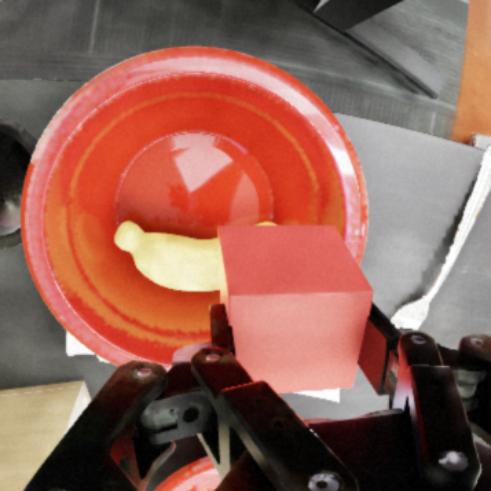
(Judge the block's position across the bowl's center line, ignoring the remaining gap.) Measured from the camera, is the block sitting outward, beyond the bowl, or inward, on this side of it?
Outward
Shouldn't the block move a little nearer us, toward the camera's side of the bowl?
Yes
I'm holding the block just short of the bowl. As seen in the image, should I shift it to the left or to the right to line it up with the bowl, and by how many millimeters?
To the left, 30 mm
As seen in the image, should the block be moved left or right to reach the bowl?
Left
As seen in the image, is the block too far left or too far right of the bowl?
Too far right
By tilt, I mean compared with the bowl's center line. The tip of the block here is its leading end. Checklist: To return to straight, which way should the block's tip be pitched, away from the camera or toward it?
The tip should be pitched 13° away from the camera.
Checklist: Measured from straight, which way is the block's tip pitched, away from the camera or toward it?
The tip is pitched 13° toward the camera.
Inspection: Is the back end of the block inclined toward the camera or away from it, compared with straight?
The back end is inclined 13° away from the camera.
